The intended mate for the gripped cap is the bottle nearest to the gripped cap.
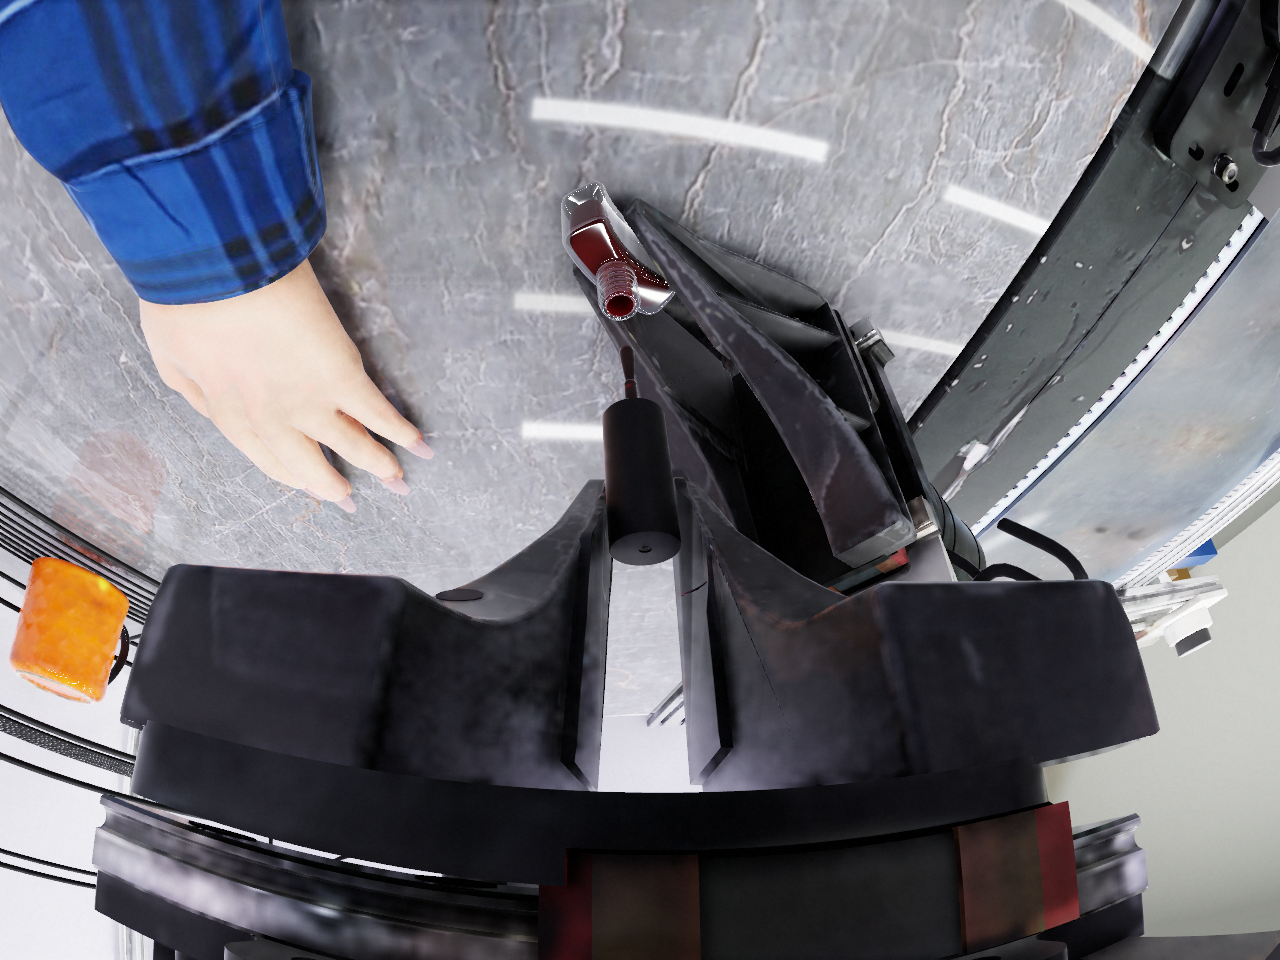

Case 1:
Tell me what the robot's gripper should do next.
Shift the gripped cap 3 mm closer to the camera. Then slide it straight in.
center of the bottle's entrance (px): (620, 306)
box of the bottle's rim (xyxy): [607, 295, 633, 316]
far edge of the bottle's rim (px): (621, 316)
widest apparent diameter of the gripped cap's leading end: 14 px
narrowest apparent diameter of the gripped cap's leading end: 11 px
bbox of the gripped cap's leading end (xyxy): [619, 343, 633, 354]
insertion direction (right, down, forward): [-0.09, -0.82, 0.57]
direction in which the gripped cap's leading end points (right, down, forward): [-0.08, -0.81, 0.58]
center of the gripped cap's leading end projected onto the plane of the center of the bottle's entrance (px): (622, 315)
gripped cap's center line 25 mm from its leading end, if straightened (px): (634, 419)
